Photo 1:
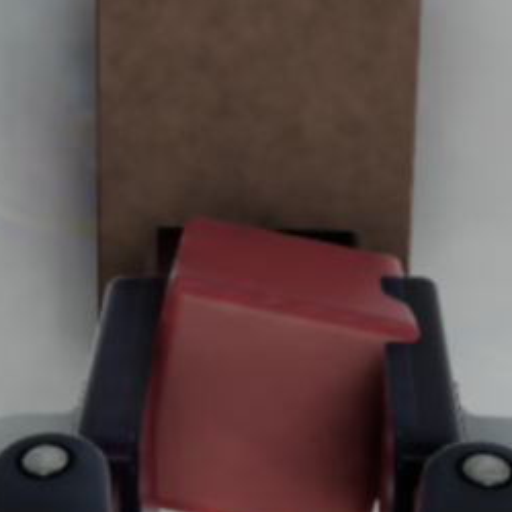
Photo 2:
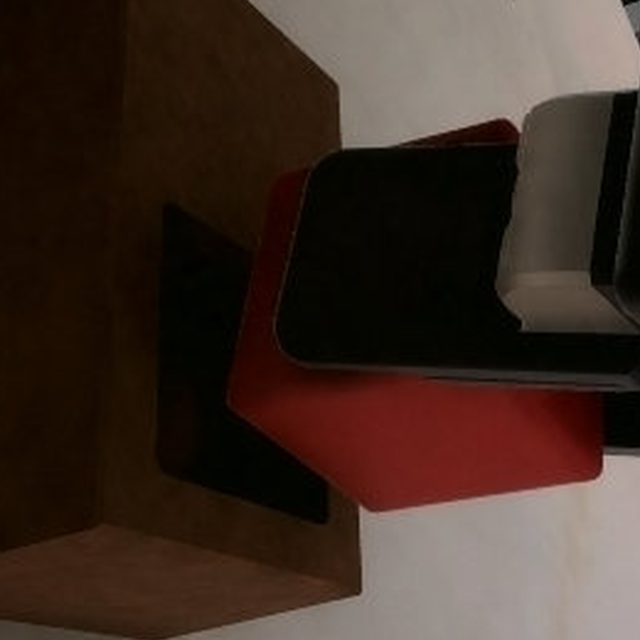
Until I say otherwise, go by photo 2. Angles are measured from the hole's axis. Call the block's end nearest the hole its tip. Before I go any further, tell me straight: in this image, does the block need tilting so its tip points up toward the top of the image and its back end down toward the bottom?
No
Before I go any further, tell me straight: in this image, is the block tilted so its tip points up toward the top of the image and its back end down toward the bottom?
Yes
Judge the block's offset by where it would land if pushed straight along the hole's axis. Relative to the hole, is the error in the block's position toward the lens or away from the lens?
Away from the lens
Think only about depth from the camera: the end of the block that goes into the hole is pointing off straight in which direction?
Away from the camera
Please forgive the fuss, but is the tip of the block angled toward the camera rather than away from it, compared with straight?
No
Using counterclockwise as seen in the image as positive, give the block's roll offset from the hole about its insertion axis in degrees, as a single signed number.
-11
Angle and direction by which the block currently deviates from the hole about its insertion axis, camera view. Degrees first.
11° clockwise
